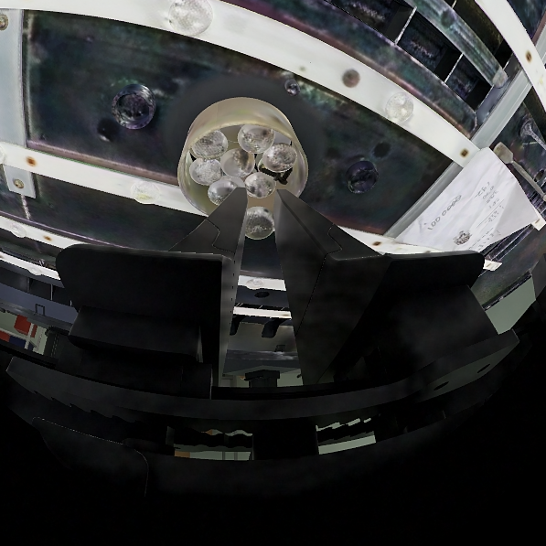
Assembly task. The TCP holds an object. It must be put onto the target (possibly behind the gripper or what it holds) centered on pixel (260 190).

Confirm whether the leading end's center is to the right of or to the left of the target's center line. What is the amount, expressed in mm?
3.0 mm left
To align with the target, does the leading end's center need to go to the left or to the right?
Right
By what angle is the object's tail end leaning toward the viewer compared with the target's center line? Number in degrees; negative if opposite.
+20.0
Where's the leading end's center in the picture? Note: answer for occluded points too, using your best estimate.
[257, 222]
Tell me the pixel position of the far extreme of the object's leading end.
[259, 237]
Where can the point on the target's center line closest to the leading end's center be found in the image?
[264, 221]
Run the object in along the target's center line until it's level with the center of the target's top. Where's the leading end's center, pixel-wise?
[254, 191]
